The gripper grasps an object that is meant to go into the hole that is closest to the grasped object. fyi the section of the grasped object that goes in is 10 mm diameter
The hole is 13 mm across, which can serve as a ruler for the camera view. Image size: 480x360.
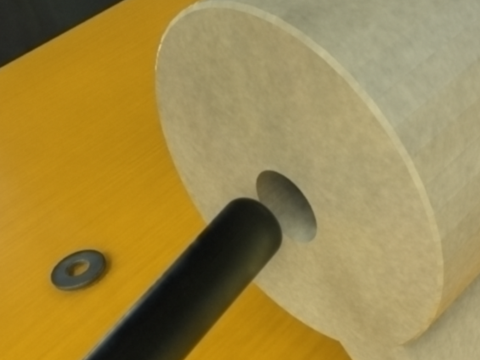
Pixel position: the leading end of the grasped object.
[263, 215]
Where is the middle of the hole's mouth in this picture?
[286, 207]
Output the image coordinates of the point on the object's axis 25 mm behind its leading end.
[156, 336]
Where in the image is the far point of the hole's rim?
[270, 220]
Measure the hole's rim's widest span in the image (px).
85 px
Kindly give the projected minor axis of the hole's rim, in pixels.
42 px
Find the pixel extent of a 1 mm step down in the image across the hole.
6.5
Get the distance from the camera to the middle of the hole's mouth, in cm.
10.3 cm
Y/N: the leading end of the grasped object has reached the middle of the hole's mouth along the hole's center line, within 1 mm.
No
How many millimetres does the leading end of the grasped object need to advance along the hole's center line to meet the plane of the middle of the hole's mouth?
5.5 mm
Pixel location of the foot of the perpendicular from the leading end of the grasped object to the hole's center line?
[262, 227]
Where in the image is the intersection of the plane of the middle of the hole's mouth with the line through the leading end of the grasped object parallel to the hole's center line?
[288, 196]
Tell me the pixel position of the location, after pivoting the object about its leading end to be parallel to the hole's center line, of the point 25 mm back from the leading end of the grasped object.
[138, 317]
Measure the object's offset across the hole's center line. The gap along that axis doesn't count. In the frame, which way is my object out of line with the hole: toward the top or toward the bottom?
top
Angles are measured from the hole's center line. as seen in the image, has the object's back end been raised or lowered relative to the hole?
it's been lowered.
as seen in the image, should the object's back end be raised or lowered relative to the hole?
it should be raised.
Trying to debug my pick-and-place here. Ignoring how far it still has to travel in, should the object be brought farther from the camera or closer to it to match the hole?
Farther
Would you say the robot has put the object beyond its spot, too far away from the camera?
No
